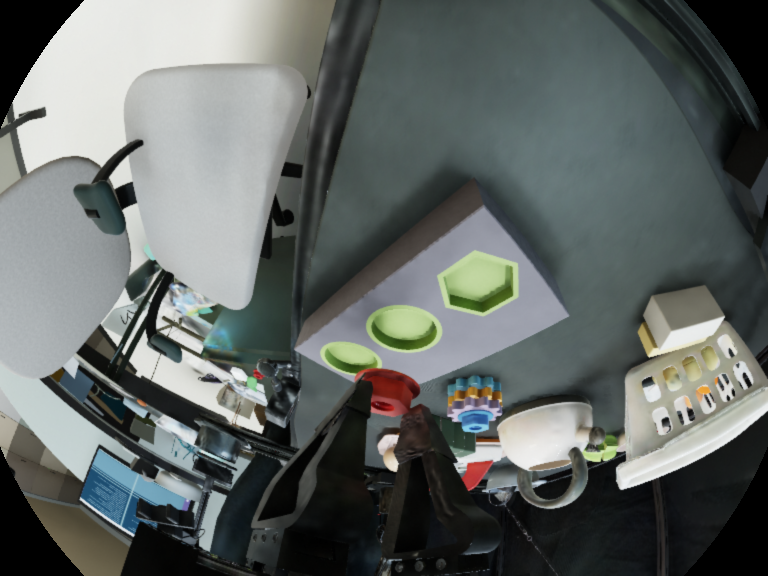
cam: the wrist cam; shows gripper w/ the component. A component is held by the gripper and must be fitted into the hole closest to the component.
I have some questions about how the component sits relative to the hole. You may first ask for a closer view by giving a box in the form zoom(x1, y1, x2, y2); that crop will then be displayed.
zoom(320, 290, 460, 430)
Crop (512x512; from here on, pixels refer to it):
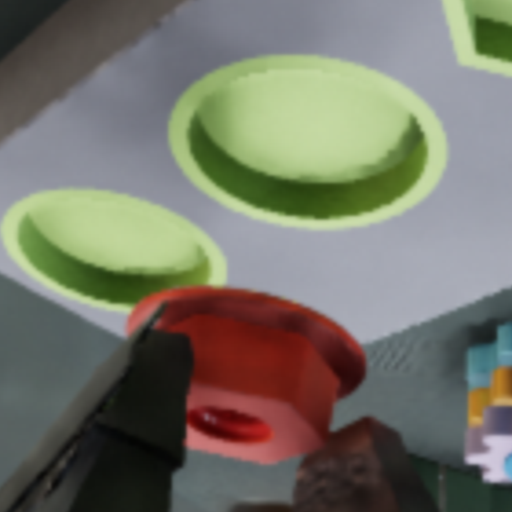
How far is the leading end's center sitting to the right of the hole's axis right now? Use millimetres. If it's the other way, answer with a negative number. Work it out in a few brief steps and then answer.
Leading end at (246, 345), hole at (306, 150)
Gap along the axis ≈ 34.1 mm
Pushed straight in, it lands at (274, 158)
Its miss has a component of 30.9 px to the left
Scale that way ≈ 6.24 px/mm
Offset = 30.9 / 6.24 = 5.0 mm
So: -5.0
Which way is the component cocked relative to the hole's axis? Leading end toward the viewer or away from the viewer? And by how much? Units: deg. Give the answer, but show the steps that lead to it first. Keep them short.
If it were straight, the component would be seen about 63° from end-on
It's seen about 64° from end-on
Its back end leans 64 - 63 = 1° away from the viewer, so its leading end points toward the viewer
So: toward, 1°
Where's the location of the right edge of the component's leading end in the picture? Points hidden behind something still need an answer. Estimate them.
(366, 366)
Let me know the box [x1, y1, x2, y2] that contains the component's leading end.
[128, 282, 367, 397]
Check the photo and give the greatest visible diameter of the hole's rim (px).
241 px
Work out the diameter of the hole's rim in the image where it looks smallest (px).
147 px
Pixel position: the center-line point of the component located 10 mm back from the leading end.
(232, 407)
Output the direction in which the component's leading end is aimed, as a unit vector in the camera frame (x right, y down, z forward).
[0.20, -0.68, 0.70]
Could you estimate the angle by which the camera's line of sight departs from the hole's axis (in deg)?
52°
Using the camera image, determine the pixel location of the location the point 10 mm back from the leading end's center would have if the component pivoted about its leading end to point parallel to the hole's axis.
(237, 407)
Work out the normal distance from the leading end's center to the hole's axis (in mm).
5.8 mm
